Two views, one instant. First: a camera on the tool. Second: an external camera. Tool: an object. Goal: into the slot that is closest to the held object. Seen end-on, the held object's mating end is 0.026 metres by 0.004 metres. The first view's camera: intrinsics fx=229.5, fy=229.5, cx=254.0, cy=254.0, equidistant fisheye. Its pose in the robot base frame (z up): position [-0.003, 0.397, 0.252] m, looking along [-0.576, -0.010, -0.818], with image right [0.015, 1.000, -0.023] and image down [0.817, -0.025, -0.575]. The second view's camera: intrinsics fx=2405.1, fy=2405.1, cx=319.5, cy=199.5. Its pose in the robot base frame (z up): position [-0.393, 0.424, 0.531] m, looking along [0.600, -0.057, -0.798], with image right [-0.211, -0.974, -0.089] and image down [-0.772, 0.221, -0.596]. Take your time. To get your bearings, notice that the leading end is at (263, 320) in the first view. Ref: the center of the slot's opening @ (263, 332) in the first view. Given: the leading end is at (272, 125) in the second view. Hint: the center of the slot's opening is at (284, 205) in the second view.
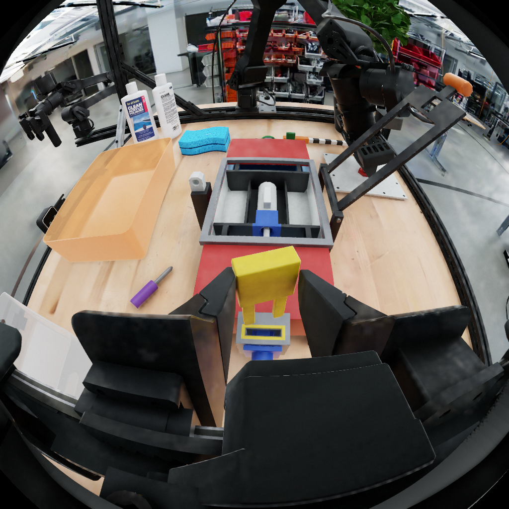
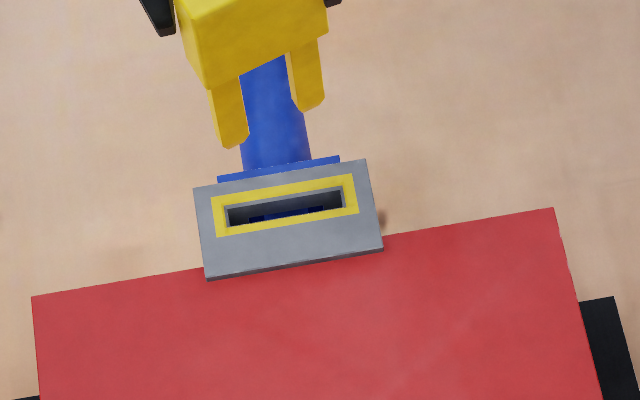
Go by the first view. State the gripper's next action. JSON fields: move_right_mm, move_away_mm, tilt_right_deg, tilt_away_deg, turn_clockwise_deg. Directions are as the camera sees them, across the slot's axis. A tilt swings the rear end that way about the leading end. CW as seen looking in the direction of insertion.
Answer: {"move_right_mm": 0.3, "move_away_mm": 0.3, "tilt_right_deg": 0, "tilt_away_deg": -7, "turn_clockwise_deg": 19}
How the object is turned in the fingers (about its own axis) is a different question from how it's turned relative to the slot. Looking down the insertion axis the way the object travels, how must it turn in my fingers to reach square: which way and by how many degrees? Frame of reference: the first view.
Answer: Clockwise, 15 degrees
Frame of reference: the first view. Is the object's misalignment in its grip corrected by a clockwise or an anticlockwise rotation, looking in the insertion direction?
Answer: Clockwise
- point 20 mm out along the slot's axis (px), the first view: (263, 324)
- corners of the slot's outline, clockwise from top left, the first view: (245, 327), (281, 328), (281, 336), (244, 335)
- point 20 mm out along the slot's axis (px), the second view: (275, 153)
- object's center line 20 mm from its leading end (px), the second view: (264, 77)
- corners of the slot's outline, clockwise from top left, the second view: (223, 204), (341, 184), (345, 206), (226, 226)
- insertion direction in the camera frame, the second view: [0.09, 0.60, 0.80]
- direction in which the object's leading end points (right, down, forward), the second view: [0.07, 0.49, 0.87]
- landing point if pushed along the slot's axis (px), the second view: (285, 204)
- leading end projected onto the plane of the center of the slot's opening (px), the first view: (262, 332)
